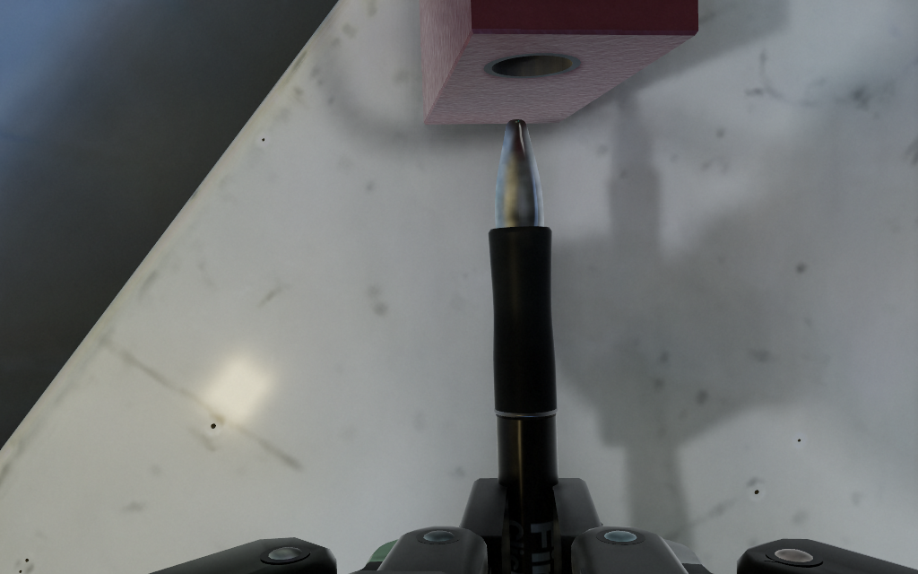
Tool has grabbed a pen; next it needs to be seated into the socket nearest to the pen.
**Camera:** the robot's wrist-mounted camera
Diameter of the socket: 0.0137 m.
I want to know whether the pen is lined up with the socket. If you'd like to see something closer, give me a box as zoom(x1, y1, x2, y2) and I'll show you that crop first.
zoom(360, 0, 780, 420)
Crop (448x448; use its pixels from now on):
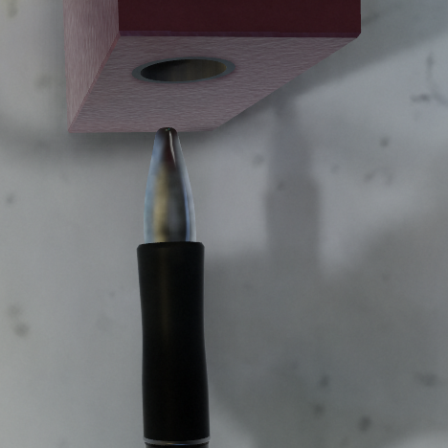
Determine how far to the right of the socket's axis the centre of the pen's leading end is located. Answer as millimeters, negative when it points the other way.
-3.0
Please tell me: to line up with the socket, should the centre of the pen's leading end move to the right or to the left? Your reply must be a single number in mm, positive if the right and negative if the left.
3.0
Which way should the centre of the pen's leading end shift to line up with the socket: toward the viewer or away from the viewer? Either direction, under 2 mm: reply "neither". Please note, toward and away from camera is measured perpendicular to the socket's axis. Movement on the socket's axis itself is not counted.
toward
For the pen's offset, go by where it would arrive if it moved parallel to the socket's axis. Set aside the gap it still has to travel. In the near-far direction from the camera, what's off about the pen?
It's too far from the camera.
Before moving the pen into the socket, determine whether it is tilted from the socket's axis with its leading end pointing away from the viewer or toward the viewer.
away
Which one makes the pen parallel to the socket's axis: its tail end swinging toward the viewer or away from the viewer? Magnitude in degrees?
away, 3°
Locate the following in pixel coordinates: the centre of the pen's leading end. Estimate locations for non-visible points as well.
(166, 128)
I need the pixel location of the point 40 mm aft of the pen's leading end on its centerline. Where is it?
(175, 369)
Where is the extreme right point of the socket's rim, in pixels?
(226, 68)
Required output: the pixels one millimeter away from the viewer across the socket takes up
1.6
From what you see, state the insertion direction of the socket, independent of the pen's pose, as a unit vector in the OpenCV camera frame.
[-0.04, -1.00, -0.05]
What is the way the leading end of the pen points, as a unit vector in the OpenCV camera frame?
[-0.04, -1.00, -0.01]
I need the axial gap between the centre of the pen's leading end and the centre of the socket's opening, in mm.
8.3 mm
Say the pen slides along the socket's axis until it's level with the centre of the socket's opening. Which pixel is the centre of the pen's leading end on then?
(164, 78)
